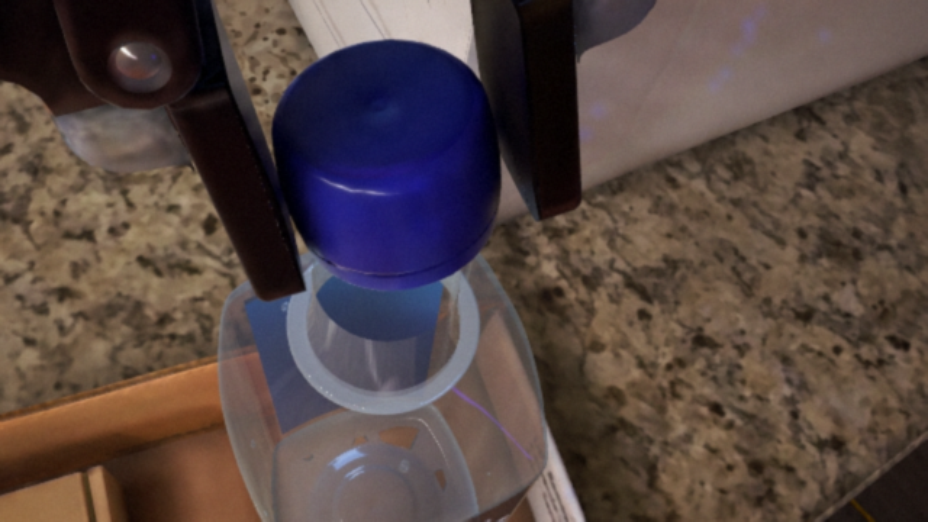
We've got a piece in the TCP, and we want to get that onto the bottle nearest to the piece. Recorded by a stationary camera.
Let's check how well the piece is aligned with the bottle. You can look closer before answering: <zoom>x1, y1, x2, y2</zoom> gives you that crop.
<zoom>160, 0, 600, 440</zoom>
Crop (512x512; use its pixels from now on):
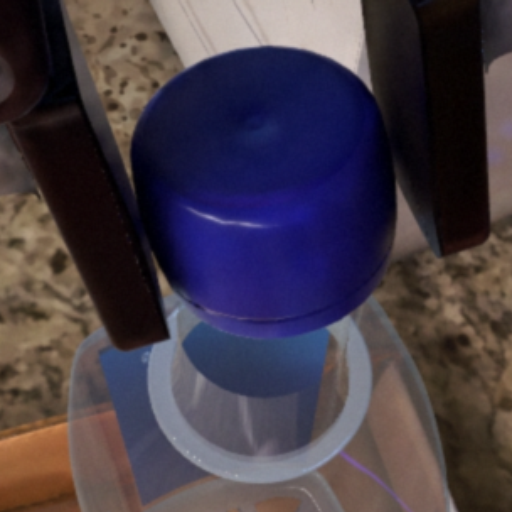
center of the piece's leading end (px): (279, 246)
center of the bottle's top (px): (264, 317)
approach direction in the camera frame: [-0.10, 0.46, 0.88]
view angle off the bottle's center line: 26 degrees
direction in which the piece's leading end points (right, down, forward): [0.08, 0.58, 0.81]
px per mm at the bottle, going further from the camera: 6.8
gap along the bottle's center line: 6.8 mm
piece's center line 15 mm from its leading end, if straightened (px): (284, 181)
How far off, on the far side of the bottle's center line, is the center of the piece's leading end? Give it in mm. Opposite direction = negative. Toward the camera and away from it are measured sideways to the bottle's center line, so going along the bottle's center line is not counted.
7.2
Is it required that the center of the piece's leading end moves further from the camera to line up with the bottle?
no
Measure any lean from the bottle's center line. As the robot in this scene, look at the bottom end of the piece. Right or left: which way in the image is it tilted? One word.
right
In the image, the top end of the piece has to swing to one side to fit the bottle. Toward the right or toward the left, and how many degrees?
Toward the right, 10°
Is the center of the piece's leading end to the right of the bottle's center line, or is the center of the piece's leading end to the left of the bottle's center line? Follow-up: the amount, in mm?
right, 1.5 mm
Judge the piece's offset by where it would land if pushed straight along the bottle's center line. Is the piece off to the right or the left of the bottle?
It's off to the right.
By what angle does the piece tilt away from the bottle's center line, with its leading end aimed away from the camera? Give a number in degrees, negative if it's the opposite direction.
-8
